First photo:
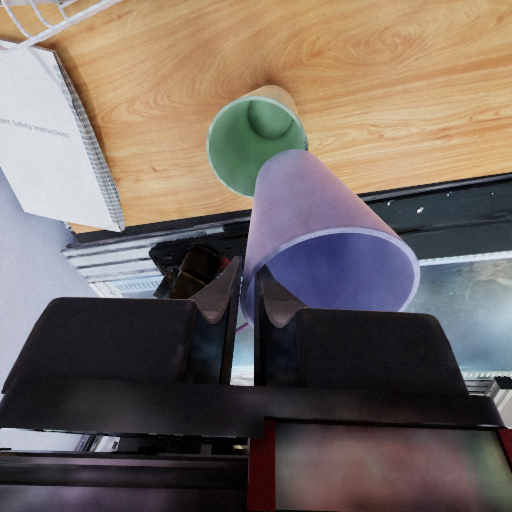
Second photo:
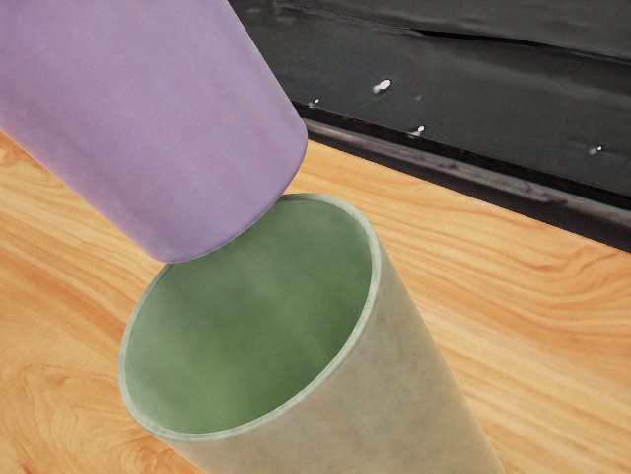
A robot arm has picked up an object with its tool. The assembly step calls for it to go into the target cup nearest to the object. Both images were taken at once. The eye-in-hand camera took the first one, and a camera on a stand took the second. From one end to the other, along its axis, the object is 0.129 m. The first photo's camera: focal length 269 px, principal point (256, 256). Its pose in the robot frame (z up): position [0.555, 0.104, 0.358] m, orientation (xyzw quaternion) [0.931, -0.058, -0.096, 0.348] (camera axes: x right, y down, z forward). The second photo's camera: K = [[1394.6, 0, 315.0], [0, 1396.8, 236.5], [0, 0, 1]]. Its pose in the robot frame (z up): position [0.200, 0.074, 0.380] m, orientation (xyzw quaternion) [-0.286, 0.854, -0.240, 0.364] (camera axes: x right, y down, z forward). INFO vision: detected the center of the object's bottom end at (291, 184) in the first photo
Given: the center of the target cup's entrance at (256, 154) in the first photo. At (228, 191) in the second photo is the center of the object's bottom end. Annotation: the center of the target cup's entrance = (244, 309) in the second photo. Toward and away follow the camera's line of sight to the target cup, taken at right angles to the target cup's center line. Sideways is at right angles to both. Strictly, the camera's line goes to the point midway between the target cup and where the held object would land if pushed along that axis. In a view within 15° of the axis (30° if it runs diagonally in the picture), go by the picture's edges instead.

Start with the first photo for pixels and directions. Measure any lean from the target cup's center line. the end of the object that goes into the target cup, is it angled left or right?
left

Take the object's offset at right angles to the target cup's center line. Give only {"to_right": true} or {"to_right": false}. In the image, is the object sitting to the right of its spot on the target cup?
{"to_right": true}

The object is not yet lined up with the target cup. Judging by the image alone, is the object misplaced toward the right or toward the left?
Toward the right

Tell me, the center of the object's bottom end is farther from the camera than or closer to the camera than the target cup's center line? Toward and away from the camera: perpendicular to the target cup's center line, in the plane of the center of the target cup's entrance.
farther

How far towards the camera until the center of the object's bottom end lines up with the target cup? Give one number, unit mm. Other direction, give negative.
+14.3

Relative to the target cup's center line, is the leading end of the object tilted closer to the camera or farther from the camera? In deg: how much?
2.7 deg farther

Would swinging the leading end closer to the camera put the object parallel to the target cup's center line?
yes

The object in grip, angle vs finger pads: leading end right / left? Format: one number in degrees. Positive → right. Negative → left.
-3.3
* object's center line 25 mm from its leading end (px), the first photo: (295, 198)
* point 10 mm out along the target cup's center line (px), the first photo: (254, 158)
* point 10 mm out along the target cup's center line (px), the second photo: (225, 289)
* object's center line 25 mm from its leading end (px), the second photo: (177, 131)
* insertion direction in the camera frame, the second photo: [0.48, 0.62, 0.62]
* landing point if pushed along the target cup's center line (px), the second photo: (249, 217)
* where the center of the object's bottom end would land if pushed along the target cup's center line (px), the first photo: (291, 177)
